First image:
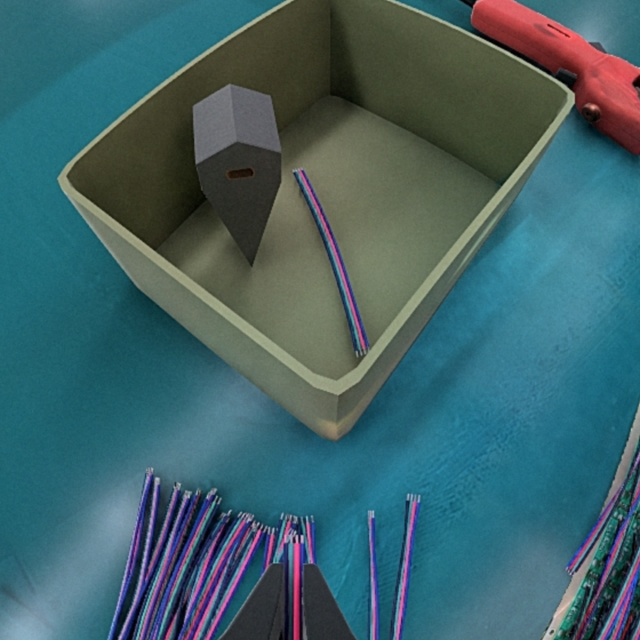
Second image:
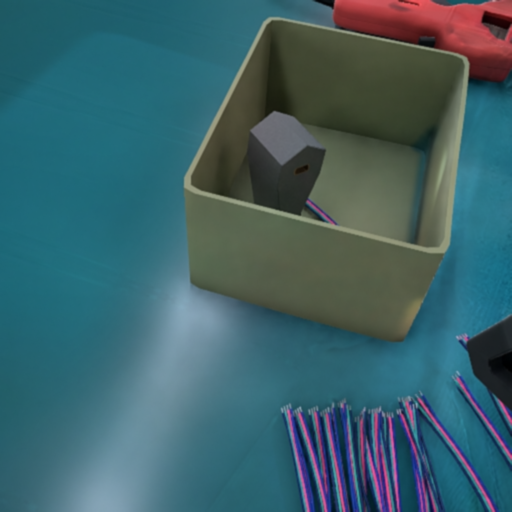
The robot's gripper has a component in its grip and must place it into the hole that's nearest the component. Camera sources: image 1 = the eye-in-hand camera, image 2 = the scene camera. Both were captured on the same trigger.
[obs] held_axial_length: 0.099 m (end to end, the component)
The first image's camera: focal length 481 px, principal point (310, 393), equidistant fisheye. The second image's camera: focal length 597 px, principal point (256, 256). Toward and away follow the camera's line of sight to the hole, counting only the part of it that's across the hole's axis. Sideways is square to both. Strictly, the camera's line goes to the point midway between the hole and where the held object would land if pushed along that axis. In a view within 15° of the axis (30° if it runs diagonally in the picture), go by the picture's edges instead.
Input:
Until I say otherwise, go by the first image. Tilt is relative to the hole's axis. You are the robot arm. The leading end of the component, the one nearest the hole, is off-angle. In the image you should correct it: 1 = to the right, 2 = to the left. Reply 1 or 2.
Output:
2
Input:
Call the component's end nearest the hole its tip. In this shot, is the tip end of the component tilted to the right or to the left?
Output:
It's tilted to the right.
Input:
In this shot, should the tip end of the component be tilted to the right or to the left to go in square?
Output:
It should be tilted to the left.
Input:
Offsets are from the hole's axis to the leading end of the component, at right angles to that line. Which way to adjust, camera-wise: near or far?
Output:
Far.
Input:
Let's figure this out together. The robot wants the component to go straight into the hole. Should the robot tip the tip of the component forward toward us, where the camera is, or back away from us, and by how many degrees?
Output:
Forward toward us, 11 degrees.
